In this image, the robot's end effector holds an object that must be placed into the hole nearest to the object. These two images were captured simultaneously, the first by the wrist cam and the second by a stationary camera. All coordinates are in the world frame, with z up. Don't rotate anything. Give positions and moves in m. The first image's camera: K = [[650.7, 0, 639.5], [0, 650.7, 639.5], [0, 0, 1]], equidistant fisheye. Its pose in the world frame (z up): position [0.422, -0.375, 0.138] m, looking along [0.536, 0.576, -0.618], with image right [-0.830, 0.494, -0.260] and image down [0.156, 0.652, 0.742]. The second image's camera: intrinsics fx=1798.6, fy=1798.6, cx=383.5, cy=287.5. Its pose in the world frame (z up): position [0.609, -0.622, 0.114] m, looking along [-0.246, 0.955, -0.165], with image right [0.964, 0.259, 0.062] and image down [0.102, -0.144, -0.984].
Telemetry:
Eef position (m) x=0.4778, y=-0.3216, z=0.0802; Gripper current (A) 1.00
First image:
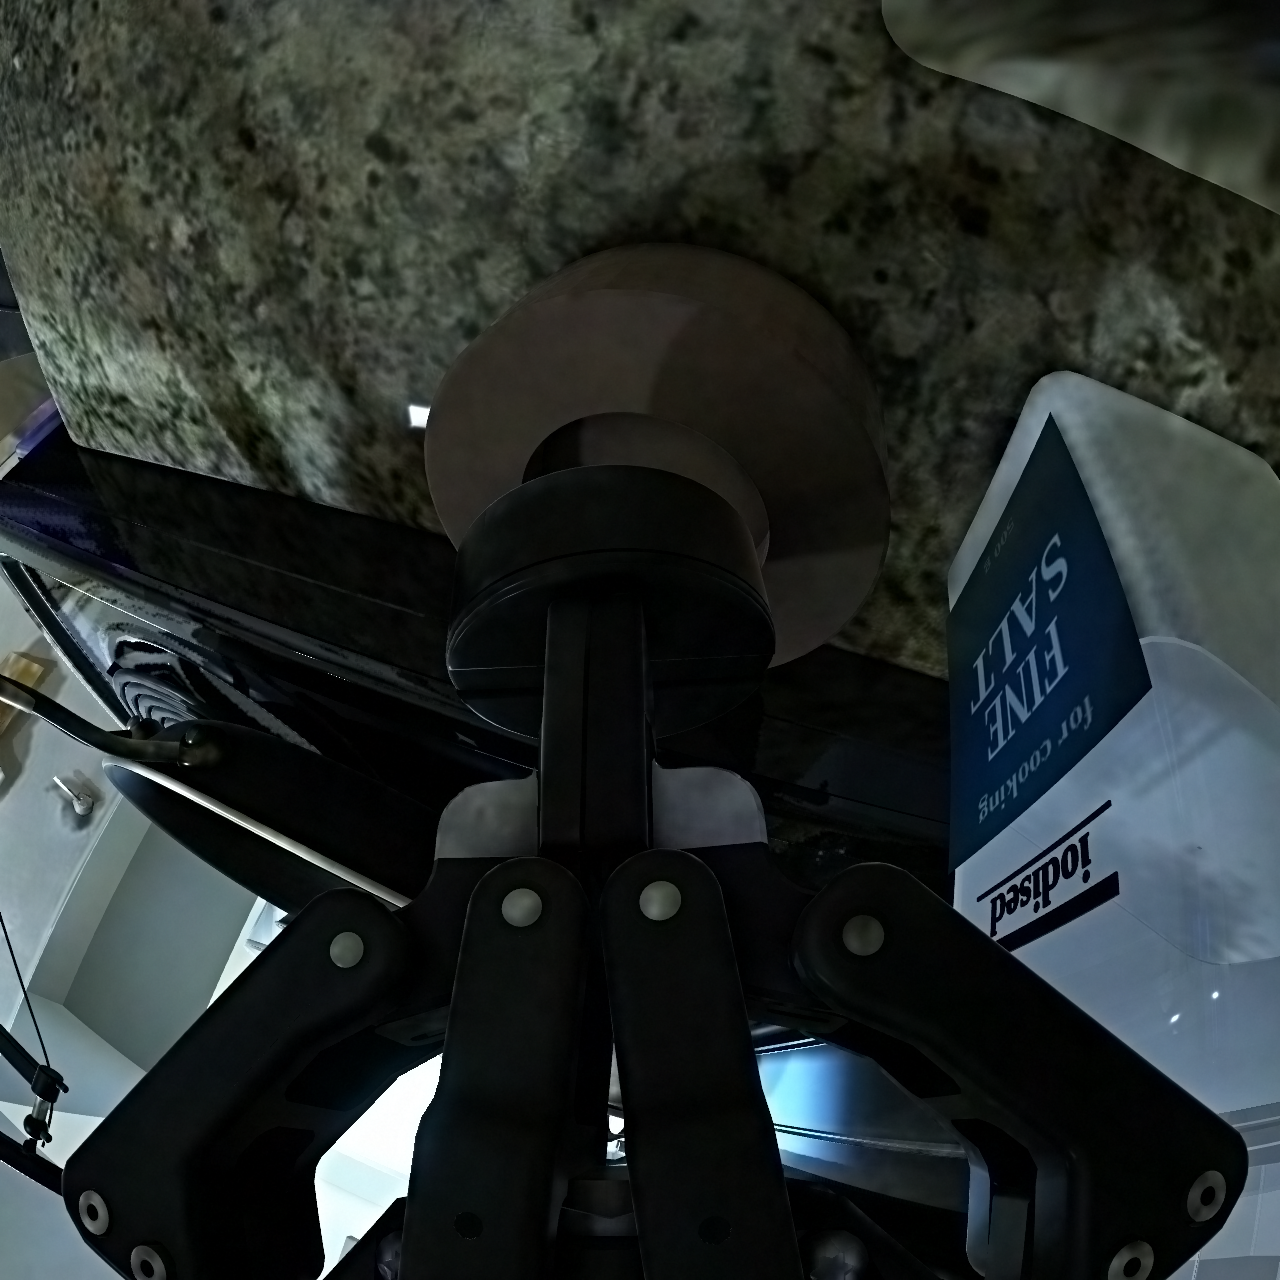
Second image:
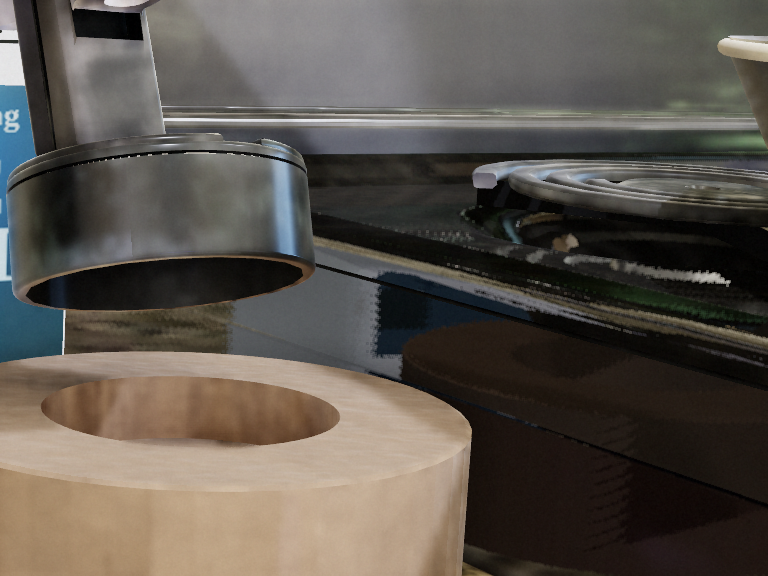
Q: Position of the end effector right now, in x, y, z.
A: x=0.4778, y=-0.3216, z=0.0802
